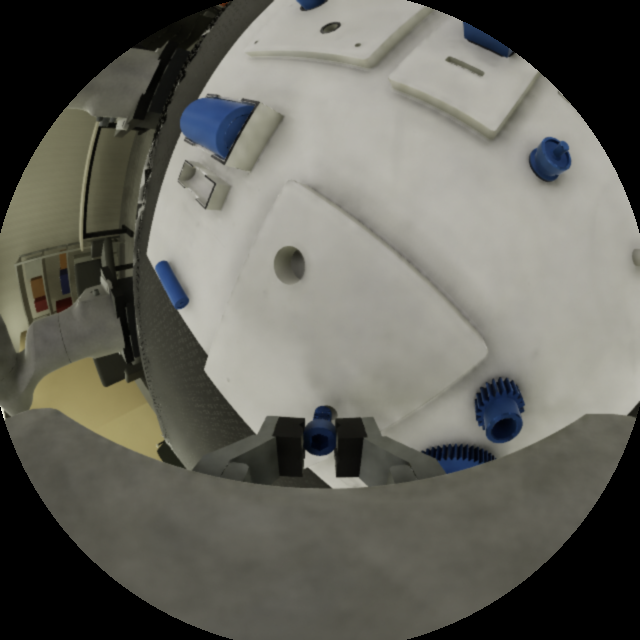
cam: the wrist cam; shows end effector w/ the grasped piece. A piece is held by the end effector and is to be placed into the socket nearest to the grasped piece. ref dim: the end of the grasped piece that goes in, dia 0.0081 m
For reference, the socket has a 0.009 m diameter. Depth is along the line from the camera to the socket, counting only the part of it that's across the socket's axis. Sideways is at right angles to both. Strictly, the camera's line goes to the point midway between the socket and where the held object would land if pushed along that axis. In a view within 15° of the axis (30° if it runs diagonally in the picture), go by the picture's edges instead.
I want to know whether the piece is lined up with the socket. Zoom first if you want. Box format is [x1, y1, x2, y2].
[280, 370, 380, 470]
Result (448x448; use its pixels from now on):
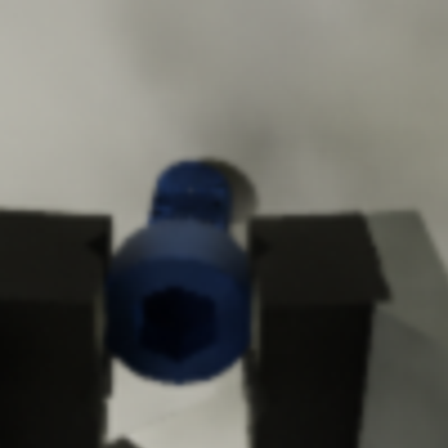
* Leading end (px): [193, 193]
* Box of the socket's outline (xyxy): [184, 160, 256, 224]
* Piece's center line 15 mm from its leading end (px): [185, 255]
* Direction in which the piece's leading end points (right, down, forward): [0.06, 0.01, 1.00]
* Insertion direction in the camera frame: [0.49, -0.26, 0.83]
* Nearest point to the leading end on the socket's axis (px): [197, 220]
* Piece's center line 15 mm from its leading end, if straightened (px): [118, 279]
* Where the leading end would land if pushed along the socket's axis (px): [216, 165]
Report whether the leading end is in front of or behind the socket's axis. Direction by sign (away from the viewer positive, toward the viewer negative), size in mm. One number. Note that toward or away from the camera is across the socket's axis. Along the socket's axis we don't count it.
-3
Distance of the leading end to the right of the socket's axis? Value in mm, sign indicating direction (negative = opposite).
-2
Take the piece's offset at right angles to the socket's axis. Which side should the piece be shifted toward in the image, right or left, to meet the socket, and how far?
Right, 2 mm
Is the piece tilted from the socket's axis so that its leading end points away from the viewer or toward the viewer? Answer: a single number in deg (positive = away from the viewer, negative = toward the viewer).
28
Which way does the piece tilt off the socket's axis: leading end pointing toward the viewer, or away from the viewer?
Away
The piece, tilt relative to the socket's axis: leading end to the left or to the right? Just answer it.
Left
